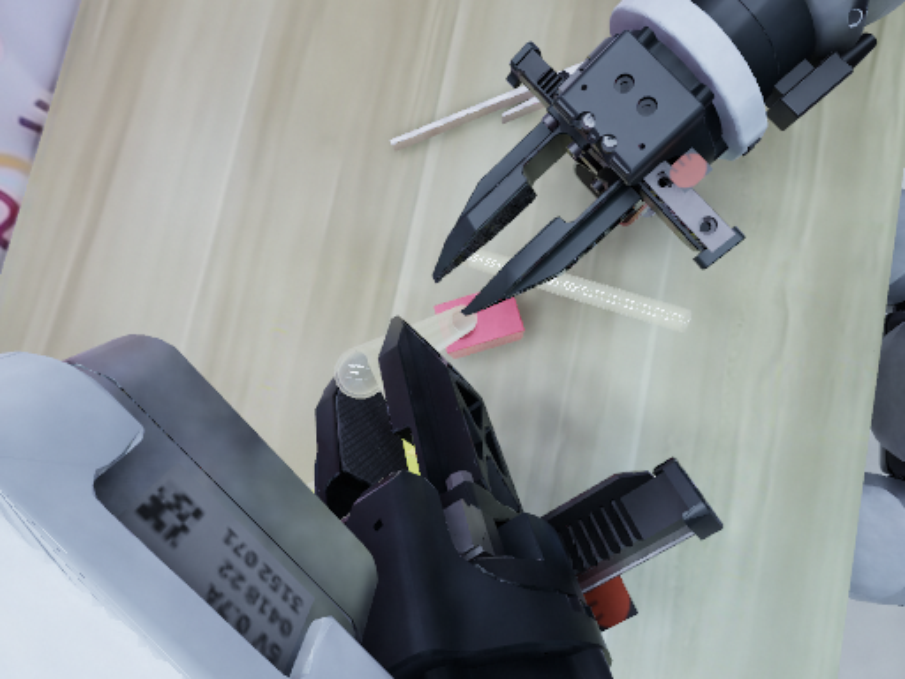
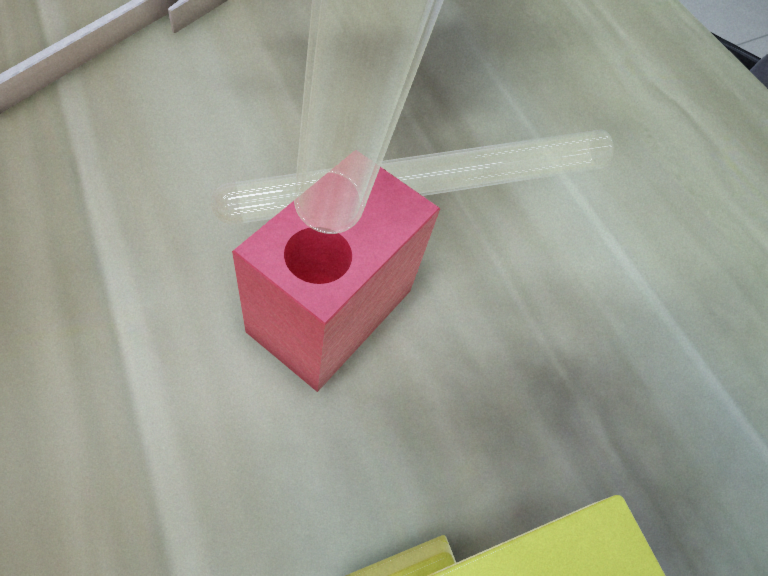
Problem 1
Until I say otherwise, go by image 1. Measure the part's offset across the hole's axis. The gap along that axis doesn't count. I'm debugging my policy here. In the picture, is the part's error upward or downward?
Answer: Upward
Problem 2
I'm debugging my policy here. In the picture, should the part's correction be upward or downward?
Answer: Downward
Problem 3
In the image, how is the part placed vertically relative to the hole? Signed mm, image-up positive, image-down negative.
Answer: +0.6 mm
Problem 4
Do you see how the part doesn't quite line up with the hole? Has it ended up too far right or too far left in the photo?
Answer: It's ended up too far right.
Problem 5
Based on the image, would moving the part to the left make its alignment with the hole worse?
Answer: No
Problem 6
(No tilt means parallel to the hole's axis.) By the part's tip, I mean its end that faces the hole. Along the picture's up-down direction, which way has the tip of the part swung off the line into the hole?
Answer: Upward
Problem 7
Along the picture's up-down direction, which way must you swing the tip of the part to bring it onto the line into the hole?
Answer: Downward
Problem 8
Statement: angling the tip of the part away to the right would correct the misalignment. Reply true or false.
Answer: false
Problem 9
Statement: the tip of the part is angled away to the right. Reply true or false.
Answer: true
